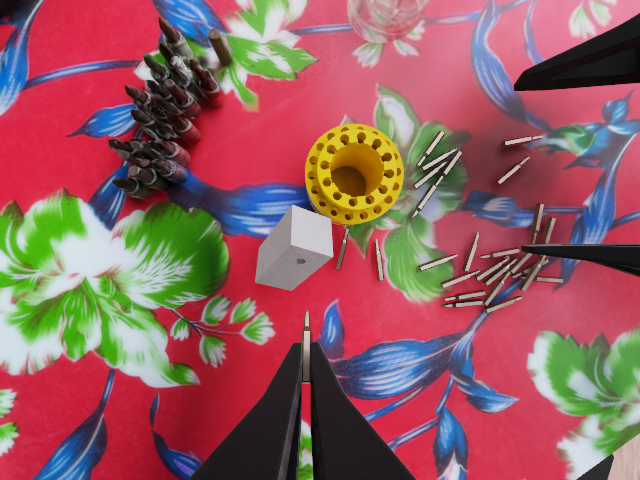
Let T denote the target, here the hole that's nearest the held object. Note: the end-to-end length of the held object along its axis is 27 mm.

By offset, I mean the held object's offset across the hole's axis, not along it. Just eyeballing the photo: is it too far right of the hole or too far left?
It's too far right.
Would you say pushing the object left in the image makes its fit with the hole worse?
No
